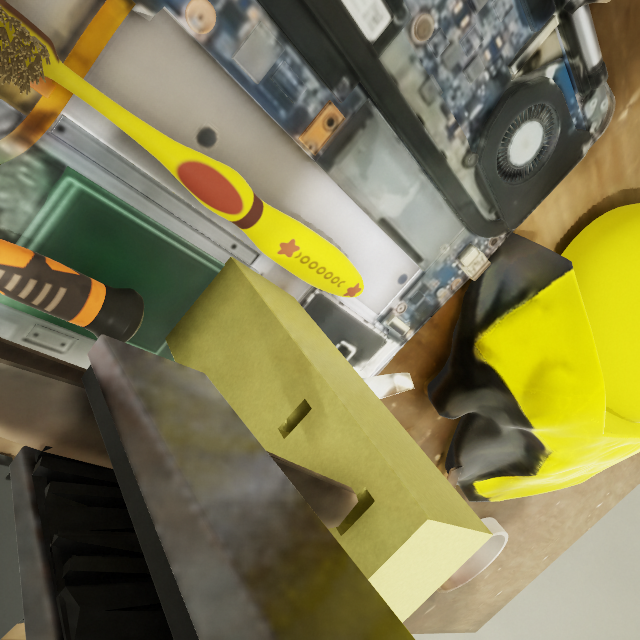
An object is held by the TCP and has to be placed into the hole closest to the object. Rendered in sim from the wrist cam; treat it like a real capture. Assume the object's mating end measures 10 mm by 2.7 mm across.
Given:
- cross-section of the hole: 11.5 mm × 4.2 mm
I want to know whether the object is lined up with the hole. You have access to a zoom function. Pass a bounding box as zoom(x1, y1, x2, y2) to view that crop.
zoom(280, 460, 390, 570)
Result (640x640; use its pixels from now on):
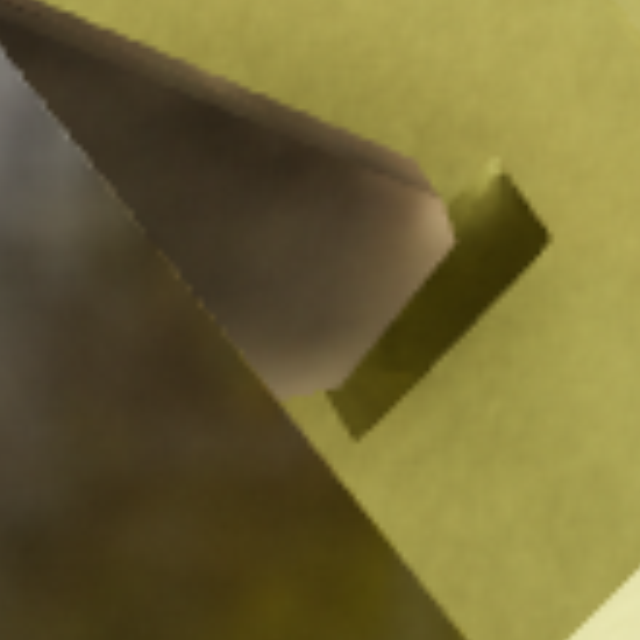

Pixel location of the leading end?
(385, 294)

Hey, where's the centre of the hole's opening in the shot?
(426, 299)

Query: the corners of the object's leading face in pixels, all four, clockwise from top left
(444, 183), (473, 224), (325, 406), (299, 362)

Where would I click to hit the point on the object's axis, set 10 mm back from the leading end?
(207, 230)

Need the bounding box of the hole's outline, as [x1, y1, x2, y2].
[303, 155, 554, 446]

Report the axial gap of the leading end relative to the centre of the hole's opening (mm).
3.7 mm

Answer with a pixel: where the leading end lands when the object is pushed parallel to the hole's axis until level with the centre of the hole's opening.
(438, 305)

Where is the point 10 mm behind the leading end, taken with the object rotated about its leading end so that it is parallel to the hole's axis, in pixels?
(228, 261)

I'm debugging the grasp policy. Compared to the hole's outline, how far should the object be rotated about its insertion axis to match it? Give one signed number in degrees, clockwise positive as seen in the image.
5°

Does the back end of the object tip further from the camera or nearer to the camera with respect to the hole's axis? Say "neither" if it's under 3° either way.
further

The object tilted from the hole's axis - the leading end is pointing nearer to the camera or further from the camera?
nearer

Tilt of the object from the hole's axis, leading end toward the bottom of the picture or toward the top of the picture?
down

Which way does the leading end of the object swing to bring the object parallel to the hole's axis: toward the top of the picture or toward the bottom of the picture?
up

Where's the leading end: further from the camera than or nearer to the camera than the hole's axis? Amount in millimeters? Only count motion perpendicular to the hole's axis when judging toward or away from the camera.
nearer, 0.6 mm

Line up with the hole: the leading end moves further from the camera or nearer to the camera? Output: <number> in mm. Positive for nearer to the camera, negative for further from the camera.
-0.6
